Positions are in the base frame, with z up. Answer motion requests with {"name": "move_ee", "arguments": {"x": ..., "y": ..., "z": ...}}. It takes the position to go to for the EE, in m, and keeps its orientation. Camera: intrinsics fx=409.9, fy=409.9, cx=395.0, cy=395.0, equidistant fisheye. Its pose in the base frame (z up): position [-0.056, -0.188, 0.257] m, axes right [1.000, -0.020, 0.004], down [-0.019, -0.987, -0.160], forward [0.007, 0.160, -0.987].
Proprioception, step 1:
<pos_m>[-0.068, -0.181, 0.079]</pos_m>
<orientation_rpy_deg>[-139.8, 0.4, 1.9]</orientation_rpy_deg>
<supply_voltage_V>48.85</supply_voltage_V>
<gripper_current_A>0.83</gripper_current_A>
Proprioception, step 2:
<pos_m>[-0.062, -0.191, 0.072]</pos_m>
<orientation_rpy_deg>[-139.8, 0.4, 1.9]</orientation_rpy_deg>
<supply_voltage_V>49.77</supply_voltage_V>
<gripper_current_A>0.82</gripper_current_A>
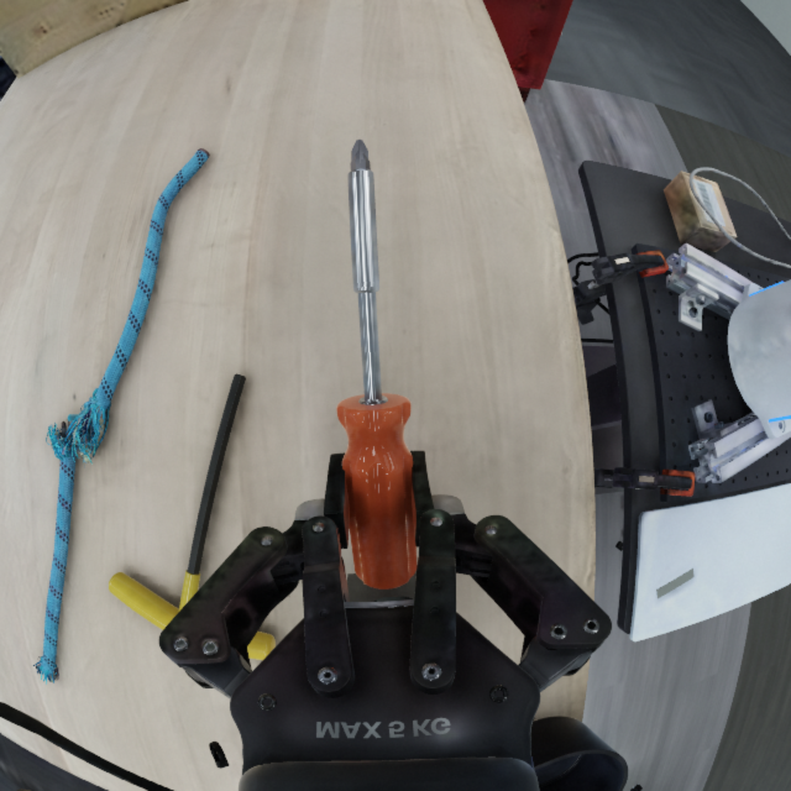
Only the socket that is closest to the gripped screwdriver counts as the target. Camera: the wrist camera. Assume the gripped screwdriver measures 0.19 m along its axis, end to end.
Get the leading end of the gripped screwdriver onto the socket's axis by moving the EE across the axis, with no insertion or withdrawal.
{"name": "move_ee", "arguments": {"x": -0.059, "y": -0.199, "z": 0.090}}
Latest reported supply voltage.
49.77 V
